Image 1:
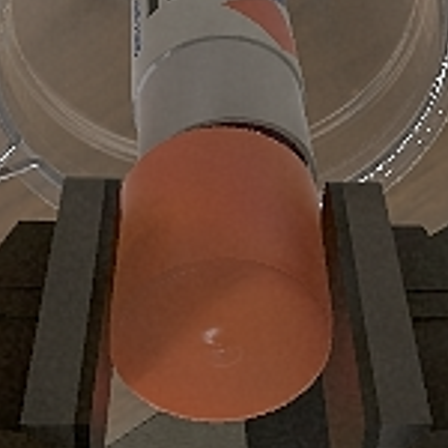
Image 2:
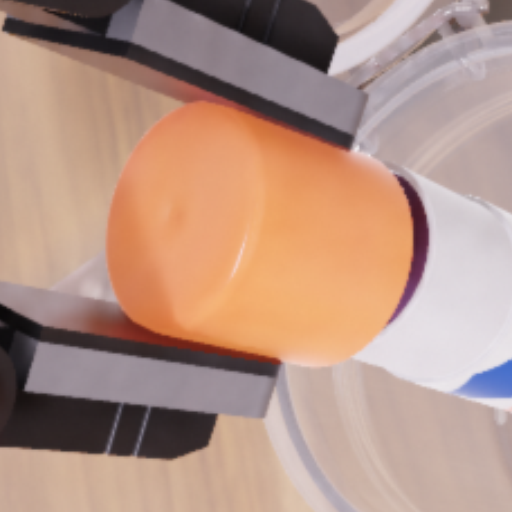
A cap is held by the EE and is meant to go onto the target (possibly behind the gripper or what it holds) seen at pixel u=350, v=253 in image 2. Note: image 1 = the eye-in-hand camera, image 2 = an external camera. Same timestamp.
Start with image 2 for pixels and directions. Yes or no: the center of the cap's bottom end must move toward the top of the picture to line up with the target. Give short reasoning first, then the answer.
Leading end at (327, 258), target at (350, 253)
Gap along the axis ≈ 3.9 mm
Pushed straight on, it lands at (346, 265)
Its miss has a component of 12.5 px toward the bottom of the picture
Scale that way ≈ 7.98 px/mm
Offset = 12.5 / 7.98 = 1.6 mm
Answer: yes
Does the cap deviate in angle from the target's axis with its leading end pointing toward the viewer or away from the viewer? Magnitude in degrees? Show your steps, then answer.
Leading end at (327, 258)
20 mm back along its center line: (205, 223)
If it were straight, that would be at (215, 215)
The difference has a component of 6.6 px away from the viewer
At about 5.97 px/mm, that's 6.6 / 5.97 = 1.1 mm
Its back end leans asin(1.1 / 20) = 3° that way, so its leading end points toward the viewer
Answer: 3 degrees toward
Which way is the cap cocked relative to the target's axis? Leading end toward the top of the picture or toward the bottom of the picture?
up
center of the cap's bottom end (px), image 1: (219, 208)
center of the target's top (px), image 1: (228, 188)
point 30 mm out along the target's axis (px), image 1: (248, 361)
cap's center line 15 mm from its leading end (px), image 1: (220, 286)
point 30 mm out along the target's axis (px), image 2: (180, 186)
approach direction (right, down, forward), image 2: [0.71, 0.24, 0.66]
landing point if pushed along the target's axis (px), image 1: (217, 189)
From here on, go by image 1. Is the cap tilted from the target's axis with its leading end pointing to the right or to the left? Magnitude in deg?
3 degrees right
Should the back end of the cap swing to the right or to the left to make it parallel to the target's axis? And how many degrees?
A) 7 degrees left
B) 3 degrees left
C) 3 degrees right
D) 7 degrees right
C
